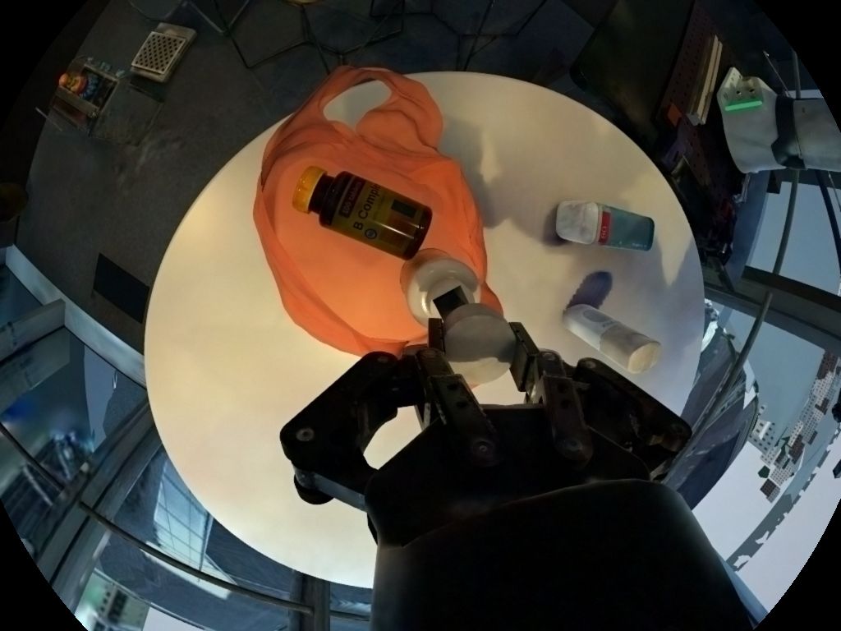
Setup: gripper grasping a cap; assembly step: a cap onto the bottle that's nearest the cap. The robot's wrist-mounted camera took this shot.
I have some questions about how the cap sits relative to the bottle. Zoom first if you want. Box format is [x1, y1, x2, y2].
[400, 240, 530, 370]
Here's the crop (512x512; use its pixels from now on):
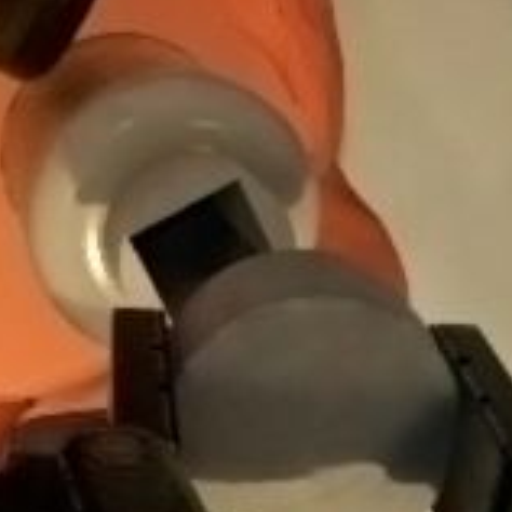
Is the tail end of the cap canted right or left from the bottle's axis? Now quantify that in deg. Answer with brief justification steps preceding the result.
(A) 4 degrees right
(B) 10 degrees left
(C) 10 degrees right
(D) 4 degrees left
Leading end at [293, 378]
10 mm back along its center line: [302, 410]
If it were straight, that would be at [315, 406]
The difference has a component of 12.4 px left
At about 7.16 px/mm, that's 12.4 / 7.16 = 1.7 mm
Its tail end leans asin(1.7 / 10) = 10° that way, so its leading end points right
=> B
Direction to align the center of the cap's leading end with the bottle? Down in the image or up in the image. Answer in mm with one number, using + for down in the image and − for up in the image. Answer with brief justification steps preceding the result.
Leading end at [293, 378], bottle at [209, 260]
Gap along the axis ≈ 43.2 mm
Pushed straight on, it lands at [216, 281]
Its miss has a component of 21.8 px down in the image
Scale that way ≈ 5.6 px/mm
Offset = 21.8 / 5.6 = 3.9 mm
=> -3.9
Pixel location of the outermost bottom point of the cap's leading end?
[283, 495]
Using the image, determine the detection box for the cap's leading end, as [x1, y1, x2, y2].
[157, 249, 426, 495]
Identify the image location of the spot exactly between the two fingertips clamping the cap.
[290, 379]
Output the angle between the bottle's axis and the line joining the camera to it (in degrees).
22 degrees
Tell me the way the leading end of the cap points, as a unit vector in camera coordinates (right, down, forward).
[0.02, -0.38, 0.93]
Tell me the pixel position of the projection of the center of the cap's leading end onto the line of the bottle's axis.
[286, 352]
